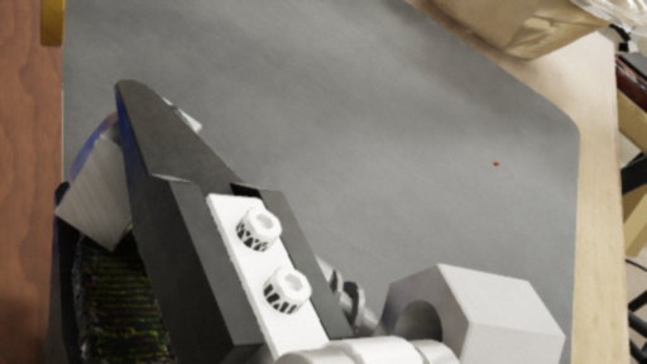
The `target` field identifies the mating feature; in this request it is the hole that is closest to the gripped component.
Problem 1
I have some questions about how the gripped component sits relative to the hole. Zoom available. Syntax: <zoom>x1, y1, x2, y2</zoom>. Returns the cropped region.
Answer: <zoom>310, 194, 480, 364</zoom>
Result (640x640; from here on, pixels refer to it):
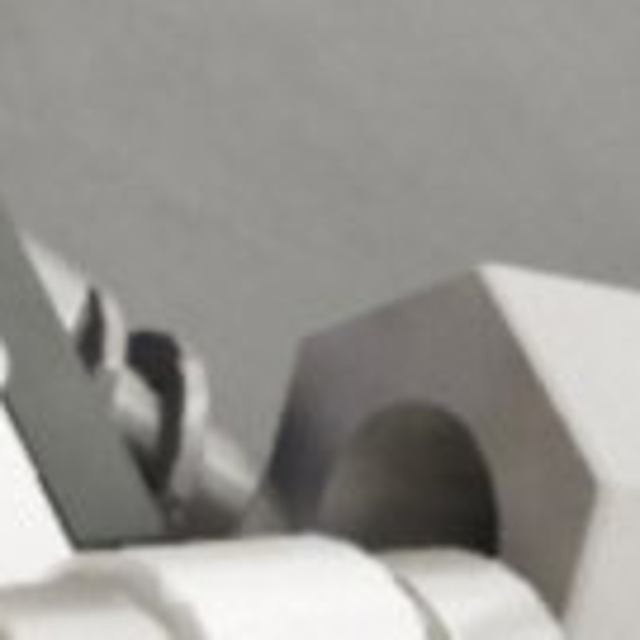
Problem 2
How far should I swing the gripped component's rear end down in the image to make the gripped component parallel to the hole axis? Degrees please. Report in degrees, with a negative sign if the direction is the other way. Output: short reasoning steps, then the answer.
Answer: Leading end at (267,547)
10 mm back along its center line: (105,437)
If it were straight, that would be at (100,526)
The difference has a component of 89.9 px up in the image
At about 20.8 px/mm, that's 89.9 / 20.8 = 4.3 mm
Its rear end leans asin(4.3 / 10) = 25° that way, so its leading end points down in the image
Answer: 25
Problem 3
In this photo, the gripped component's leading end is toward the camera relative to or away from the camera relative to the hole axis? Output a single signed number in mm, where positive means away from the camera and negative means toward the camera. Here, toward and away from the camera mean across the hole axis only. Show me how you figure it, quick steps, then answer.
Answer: Leading end at (267,547), hole at (402,545)
Gap along the axis ≈ 2.2 mm
Pushed straight in, it lands at (302,551)
Its miss has a component of 98.7 px away from the camera
Scale that way ≈ 12.57 px/mm
Offset = 98.7 / 12.57 = 7.9 mm
Answer: 7.9
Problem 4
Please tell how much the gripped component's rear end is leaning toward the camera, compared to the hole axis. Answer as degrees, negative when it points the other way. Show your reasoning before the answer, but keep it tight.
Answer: If it were straight, the gripped component would be seen about 54° from end-on
It's seen about 72° from end-on
Its rear end leans 72 - 54 = 18° away from the camera, so its leading end points toward the camera
Answer: -18
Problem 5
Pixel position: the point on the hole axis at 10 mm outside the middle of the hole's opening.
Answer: (234,523)
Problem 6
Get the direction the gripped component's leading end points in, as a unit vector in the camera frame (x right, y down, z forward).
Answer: [0.81, 0.57, 0.13]
